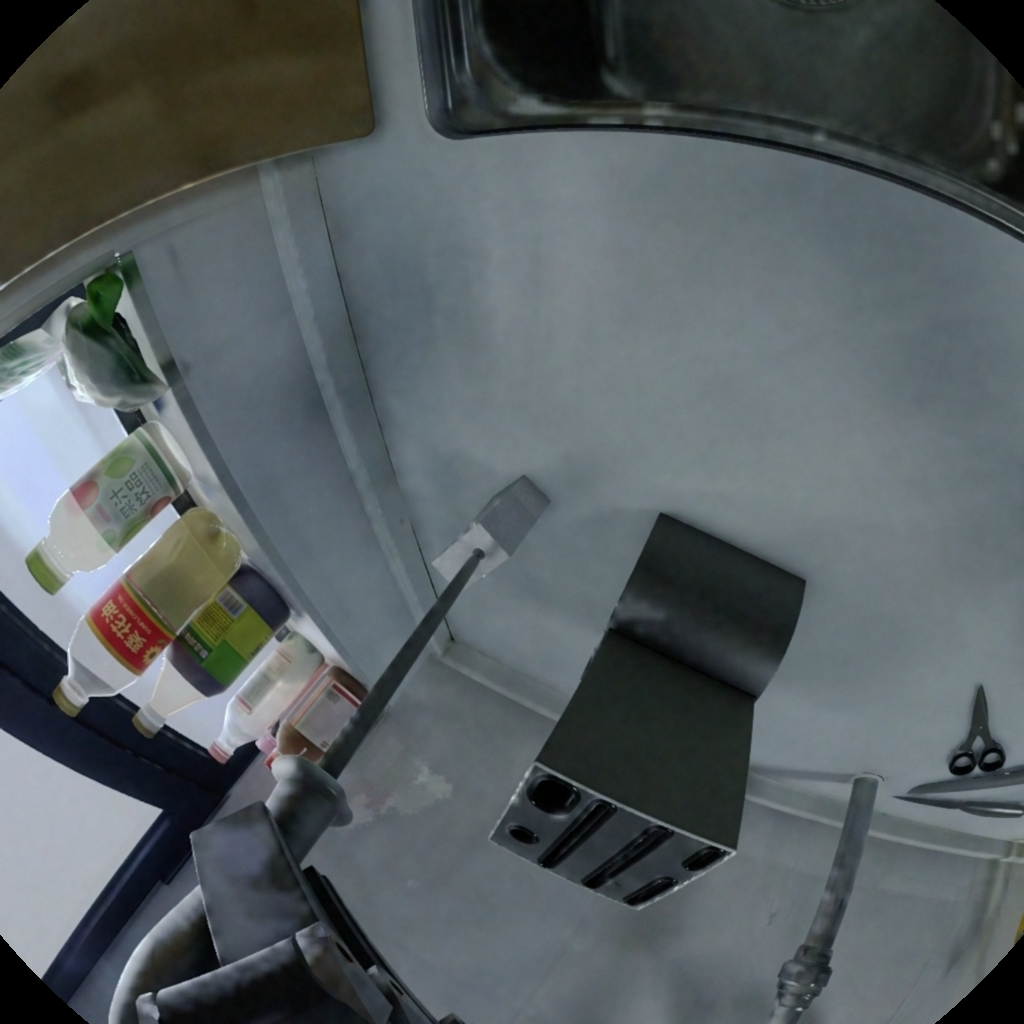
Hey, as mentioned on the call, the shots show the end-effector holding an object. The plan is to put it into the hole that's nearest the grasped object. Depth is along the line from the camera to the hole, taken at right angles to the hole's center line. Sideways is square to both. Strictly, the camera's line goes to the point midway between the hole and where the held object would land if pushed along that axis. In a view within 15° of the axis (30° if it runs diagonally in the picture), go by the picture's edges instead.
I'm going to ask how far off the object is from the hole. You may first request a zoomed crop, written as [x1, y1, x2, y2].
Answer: [400, 510, 500, 610]
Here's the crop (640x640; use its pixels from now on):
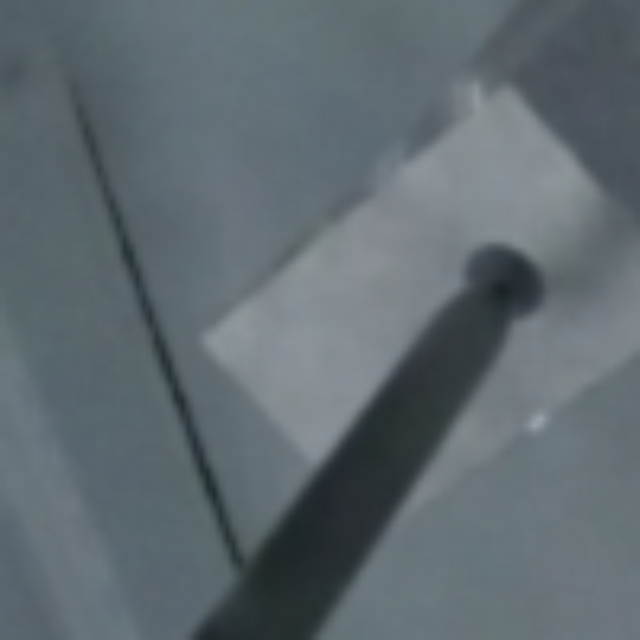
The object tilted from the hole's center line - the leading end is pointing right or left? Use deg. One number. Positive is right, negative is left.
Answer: -3
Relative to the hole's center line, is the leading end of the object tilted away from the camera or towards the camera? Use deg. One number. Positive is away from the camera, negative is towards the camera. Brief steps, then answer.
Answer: If it were straight, the object would be seen about 38° from end-on
It's seen about 29° from end-on
Its rear end leans 38 - 29 = 9° towards the camera, so its leading end points away from the camera
Answer: 9
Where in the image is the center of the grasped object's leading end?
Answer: [499, 288]
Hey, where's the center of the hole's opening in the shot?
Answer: [503, 282]
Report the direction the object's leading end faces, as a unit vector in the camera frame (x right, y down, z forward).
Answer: [0.21, -0.32, 0.92]
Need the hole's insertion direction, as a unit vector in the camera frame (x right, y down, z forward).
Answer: [0.34, -0.39, 0.86]
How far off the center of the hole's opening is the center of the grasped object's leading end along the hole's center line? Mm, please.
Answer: 1.4 mm
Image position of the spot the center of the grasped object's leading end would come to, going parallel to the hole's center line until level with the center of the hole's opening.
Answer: [505, 281]
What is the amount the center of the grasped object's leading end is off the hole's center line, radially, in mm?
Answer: 0.2 mm
